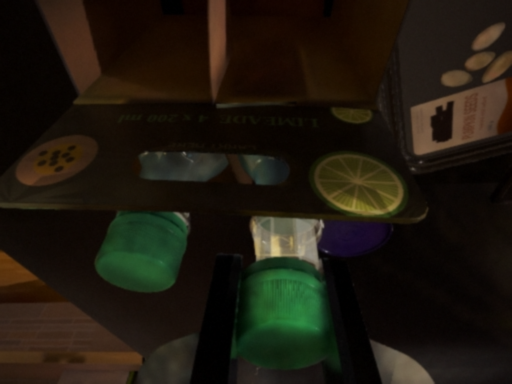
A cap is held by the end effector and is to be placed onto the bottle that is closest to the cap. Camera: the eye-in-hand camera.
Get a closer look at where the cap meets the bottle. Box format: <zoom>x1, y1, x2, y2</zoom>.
<zoom>180, 180, 380, 380</zoom>
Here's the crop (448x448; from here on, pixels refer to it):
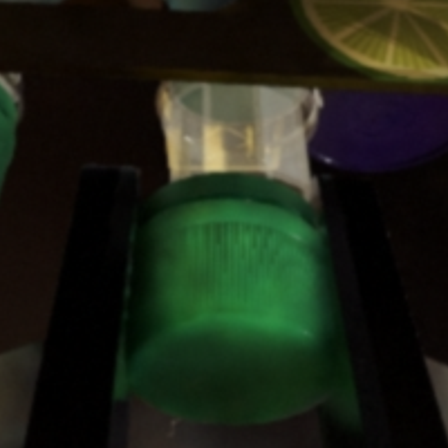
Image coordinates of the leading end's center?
[225, 232]
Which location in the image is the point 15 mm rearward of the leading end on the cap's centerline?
[228, 344]
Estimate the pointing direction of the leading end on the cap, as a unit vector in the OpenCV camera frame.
[0.04, -0.60, 0.80]
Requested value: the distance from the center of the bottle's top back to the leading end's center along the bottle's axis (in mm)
5.0 mm
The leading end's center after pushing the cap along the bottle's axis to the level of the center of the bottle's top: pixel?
[224, 199]
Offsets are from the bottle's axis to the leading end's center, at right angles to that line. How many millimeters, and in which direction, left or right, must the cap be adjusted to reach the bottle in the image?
2.5 mm, right
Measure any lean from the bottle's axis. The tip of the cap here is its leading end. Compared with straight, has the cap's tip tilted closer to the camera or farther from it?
Farther from the camera.
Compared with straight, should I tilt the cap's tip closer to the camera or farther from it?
Closer to the camera.
